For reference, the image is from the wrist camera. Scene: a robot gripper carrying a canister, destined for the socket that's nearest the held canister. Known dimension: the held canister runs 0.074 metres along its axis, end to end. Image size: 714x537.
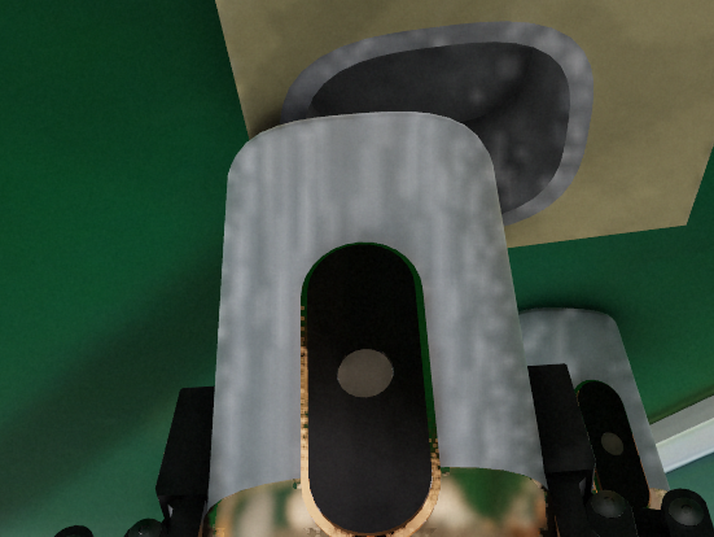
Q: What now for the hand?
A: Swing the canister's rear end 4° right, pivoting on its leading end. Move the canister 16 mm right and 4 mm to the near side. Then push it straight in.
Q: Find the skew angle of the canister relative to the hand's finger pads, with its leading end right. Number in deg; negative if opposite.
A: -1
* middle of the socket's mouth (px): (438,146)
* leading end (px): (363,199)
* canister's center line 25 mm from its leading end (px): (369,311)
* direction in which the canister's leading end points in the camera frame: [-0.06, -0.79, 0.61]
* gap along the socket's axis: 6 mm
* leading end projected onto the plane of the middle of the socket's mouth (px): (360,174)
